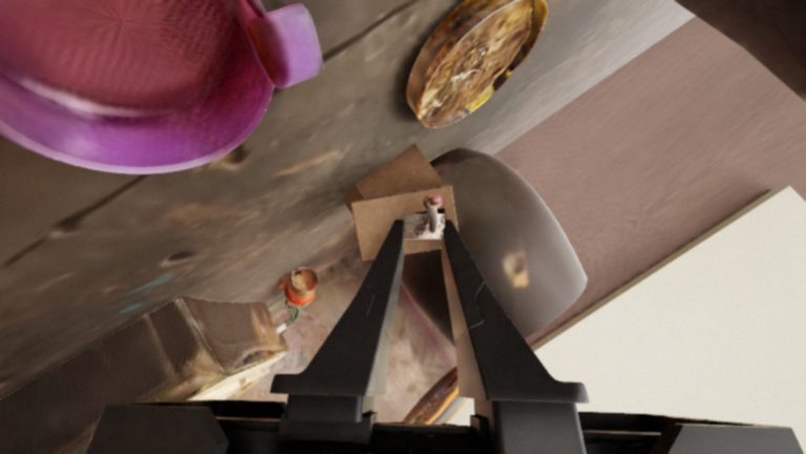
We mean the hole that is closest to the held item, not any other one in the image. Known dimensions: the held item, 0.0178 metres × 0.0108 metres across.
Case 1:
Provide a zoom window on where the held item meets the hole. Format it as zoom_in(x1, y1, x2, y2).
zoom_in(350, 170, 500, 320)
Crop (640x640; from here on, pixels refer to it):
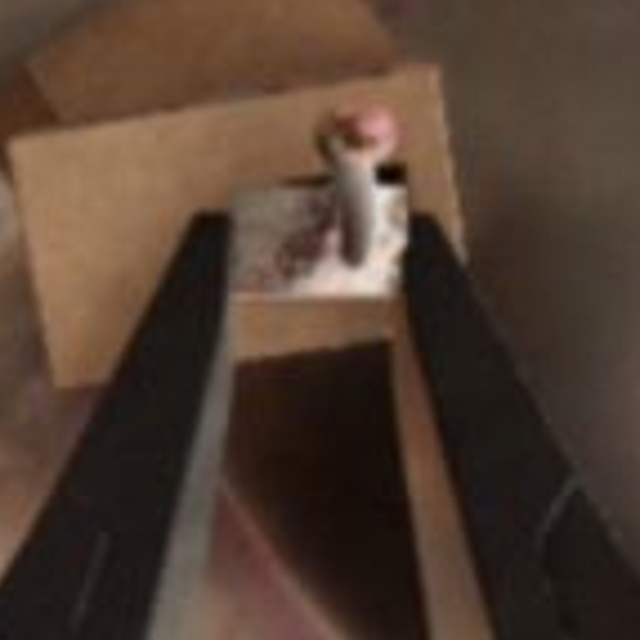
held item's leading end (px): [313, 247]
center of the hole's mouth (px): [339, 220]
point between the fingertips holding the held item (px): [326, 224]
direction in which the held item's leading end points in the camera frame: [0.01, 0.08, 1.00]
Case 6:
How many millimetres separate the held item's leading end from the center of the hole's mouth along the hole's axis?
Unclear when looking along the axis: roughly 11 to 28 mm. A look from the side would help.
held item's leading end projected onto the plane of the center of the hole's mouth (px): [313, 218]
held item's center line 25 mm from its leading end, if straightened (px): [314, 287]
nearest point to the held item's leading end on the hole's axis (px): [343, 249]
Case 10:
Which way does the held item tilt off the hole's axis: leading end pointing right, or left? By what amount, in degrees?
3 degrees left
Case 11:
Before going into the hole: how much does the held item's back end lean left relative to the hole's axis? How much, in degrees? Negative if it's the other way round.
-3
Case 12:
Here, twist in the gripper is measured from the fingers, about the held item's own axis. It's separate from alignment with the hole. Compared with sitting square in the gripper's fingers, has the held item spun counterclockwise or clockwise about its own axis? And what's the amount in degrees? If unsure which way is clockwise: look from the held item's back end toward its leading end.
0 degrees
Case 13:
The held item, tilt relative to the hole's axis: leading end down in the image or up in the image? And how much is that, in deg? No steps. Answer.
13 degrees down
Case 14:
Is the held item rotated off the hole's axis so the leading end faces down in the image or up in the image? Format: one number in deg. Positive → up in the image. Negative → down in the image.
-13
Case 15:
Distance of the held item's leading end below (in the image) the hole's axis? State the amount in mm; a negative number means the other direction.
0
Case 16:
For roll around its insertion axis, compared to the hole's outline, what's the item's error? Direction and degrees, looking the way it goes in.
Clockwise 10°
